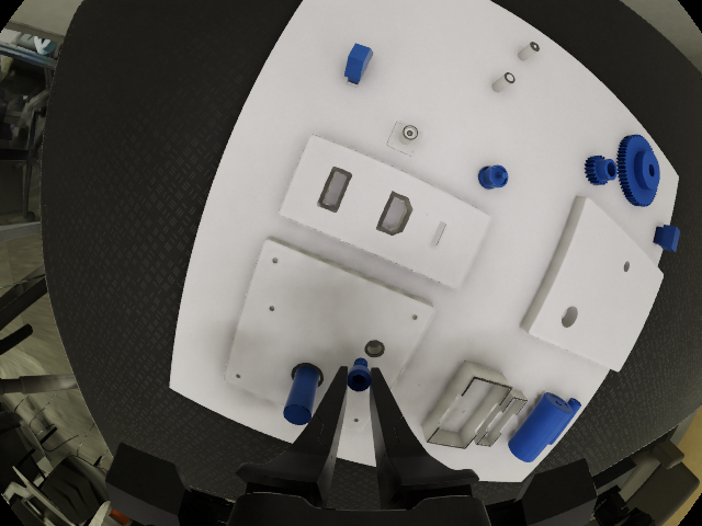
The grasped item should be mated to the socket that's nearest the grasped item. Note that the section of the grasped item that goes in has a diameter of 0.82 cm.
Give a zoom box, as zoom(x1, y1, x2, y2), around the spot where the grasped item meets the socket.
zoom(300, 300, 410, 410)
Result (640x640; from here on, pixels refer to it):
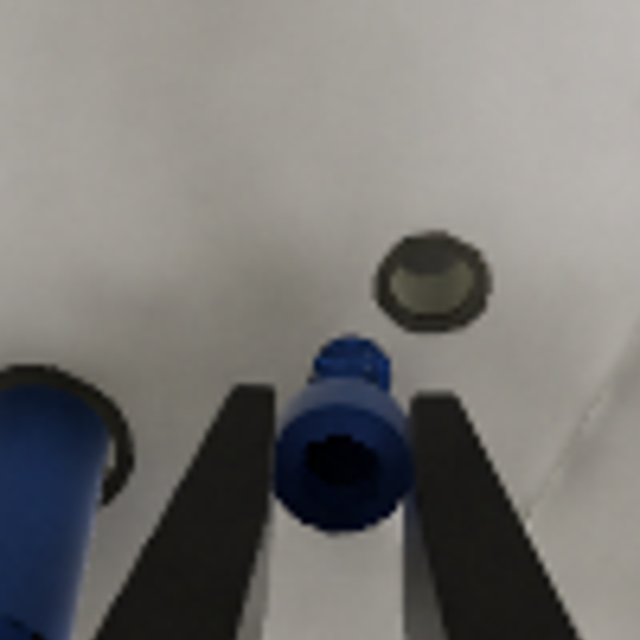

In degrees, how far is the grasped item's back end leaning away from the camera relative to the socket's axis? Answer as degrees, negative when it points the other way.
-13

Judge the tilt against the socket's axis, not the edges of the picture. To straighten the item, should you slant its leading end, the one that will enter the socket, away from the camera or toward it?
toward

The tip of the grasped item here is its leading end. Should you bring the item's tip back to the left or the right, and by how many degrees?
The left, 2°

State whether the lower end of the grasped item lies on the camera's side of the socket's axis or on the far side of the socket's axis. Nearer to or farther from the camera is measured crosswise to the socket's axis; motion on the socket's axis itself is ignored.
Far side

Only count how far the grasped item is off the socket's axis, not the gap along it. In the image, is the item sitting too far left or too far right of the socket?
Left

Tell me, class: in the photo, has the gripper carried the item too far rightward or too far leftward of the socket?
It has carried it too far leftward.
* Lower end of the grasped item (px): [351, 370]
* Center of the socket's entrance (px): [432, 284]
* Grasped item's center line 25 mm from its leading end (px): [341, 459]
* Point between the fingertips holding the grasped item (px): [330, 418]
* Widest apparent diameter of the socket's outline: 82 px
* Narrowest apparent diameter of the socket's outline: 70 px
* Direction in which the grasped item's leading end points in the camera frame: [0.07, 0.02, 1.00]
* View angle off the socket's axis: 29°
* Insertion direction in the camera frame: [0.01, -0.21, 0.98]
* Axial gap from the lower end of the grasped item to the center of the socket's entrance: 9 mm
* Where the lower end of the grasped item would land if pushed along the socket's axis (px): [350, 328]
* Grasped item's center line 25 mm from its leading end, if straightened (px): [357, 511]
